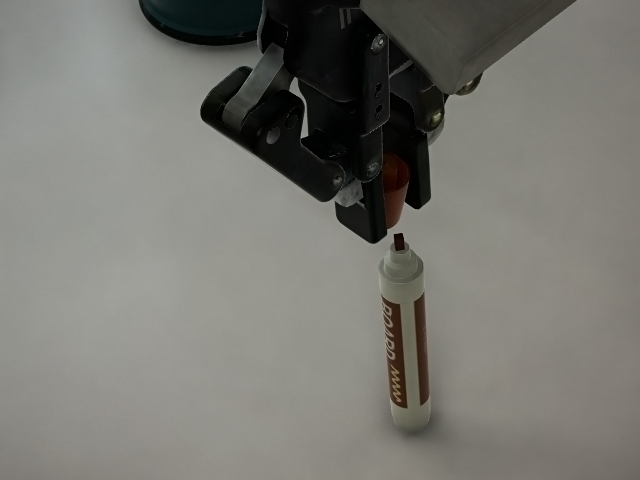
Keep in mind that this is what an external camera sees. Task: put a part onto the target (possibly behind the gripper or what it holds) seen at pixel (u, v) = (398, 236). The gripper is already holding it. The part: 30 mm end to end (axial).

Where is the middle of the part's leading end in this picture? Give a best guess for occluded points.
(377, 211)

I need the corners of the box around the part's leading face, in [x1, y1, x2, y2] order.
[353, 192, 401, 231]

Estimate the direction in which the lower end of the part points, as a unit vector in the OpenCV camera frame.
[-0.06, 0.56, 0.82]

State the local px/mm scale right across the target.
2.6

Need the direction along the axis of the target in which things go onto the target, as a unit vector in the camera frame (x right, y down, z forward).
[0.08, 0.69, 0.71]

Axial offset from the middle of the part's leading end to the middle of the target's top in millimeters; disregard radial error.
10.5 mm

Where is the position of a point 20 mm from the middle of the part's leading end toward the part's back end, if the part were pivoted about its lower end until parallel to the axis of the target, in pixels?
(374, 173)

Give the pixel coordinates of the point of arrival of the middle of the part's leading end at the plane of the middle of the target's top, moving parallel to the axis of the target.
(379, 230)

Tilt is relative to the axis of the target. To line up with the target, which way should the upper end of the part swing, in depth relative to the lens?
Away from the lens

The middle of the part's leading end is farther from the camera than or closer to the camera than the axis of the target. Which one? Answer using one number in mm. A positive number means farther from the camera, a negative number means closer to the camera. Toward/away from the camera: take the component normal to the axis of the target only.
3.7

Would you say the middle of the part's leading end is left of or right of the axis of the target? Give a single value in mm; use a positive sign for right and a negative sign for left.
-7.4

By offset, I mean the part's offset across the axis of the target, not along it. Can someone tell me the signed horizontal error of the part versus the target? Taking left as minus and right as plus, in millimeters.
-7.4 mm

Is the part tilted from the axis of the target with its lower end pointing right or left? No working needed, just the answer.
left

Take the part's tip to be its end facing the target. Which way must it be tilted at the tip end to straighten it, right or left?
right
